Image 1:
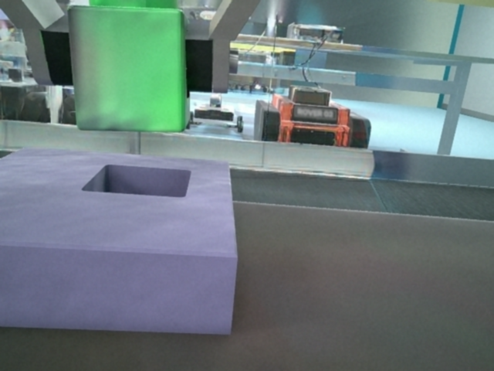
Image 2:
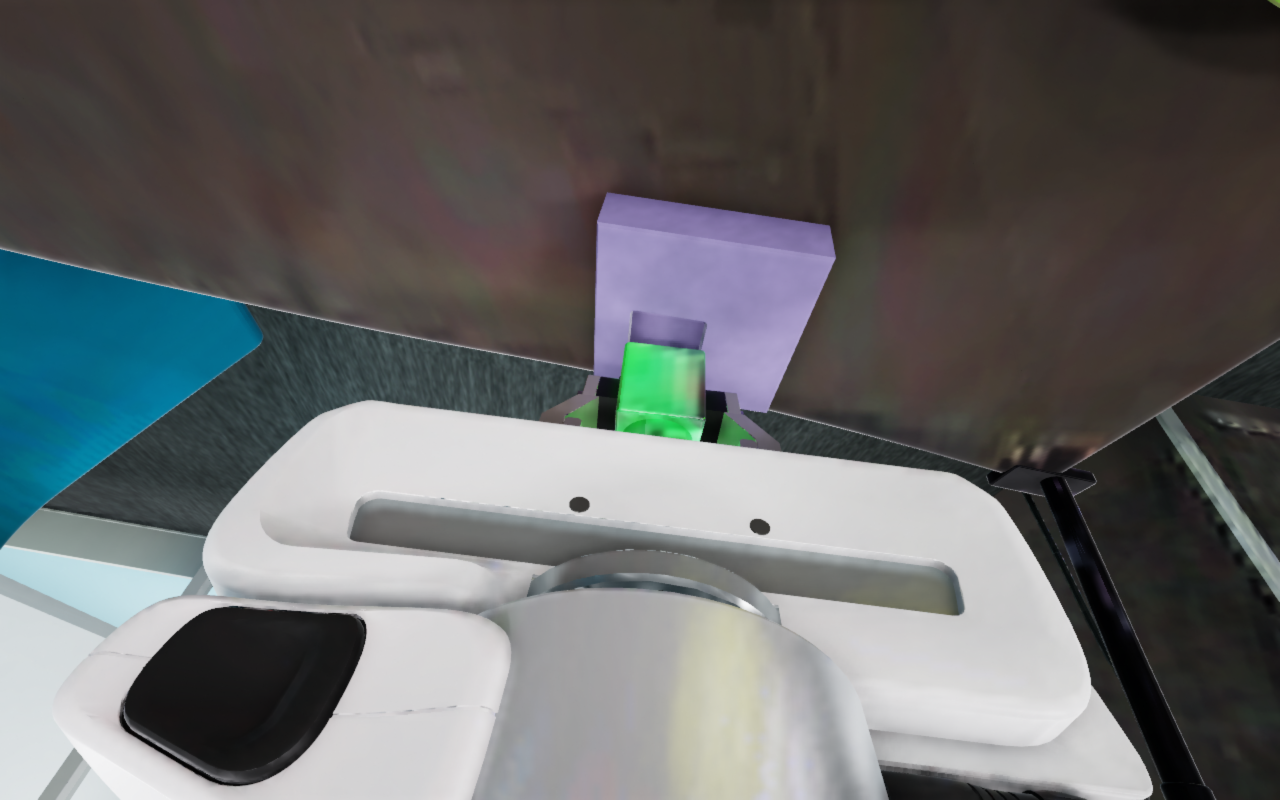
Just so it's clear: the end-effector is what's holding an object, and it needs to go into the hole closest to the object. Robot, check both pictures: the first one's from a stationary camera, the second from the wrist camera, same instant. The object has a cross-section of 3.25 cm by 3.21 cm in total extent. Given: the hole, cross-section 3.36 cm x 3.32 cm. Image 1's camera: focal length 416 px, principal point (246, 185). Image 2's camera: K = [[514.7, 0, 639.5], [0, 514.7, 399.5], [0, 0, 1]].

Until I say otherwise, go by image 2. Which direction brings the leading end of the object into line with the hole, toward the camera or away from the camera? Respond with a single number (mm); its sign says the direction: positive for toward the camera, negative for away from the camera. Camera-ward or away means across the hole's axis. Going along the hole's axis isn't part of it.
-3.5

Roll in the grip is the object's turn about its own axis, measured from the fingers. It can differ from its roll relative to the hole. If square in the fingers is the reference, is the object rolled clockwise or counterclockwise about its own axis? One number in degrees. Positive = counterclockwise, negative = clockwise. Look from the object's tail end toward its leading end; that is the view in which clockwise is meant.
0.7

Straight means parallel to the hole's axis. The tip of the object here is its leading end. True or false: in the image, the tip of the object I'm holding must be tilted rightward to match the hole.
True

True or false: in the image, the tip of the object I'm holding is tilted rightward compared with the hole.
False
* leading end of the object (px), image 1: (139, 124)
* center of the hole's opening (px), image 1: (142, 179)
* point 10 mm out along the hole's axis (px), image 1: (142, 152)
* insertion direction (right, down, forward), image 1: [-0.09, 0.95, 0.29]
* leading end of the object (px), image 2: (661, 371)
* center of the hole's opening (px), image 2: (664, 344)
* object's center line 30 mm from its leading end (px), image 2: (657, 429)
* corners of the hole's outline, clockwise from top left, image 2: (630, 309), (708, 321), (695, 375), (625, 364)
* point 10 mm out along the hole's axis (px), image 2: (662, 360)
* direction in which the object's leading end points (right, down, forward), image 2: [0.08, -0.78, 0.62]
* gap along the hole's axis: 20.1 mm
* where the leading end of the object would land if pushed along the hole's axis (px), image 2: (666, 338)
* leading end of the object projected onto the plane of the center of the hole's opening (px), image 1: (138, 182)
